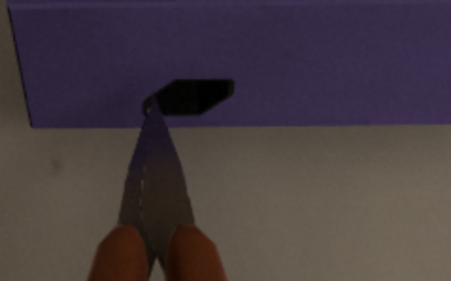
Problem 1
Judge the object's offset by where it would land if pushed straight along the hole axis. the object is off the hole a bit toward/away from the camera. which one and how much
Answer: toward, 5.3 mm
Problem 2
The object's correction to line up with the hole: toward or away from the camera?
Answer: Away
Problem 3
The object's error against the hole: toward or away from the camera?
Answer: Toward
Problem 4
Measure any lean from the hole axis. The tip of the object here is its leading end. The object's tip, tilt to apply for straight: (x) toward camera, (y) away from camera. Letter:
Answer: x
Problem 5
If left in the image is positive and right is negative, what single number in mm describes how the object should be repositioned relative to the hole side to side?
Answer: -4.7 mm
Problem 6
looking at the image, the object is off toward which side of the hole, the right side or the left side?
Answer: the left side
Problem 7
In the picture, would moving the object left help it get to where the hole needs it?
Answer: No
